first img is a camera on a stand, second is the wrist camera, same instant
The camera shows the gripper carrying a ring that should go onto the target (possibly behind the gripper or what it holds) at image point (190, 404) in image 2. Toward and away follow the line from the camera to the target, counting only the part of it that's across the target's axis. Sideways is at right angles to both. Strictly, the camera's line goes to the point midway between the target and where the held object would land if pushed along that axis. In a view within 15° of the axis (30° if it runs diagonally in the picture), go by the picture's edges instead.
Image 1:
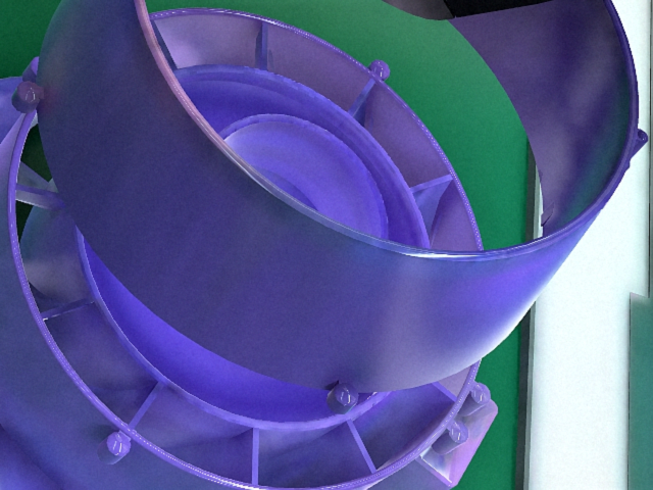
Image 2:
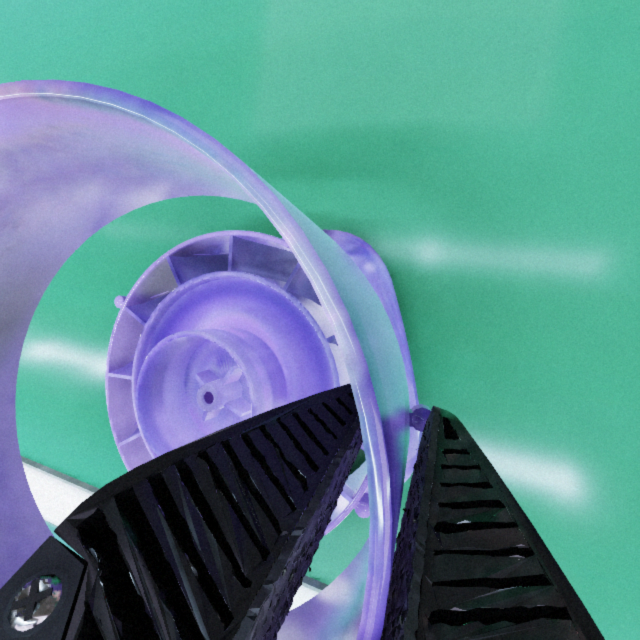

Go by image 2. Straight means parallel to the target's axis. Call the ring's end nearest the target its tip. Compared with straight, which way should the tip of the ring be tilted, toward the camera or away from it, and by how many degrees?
Toward the camera, 8°
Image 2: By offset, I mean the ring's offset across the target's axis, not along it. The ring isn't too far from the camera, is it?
No, it isn't.
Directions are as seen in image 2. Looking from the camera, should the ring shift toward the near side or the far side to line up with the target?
Far side
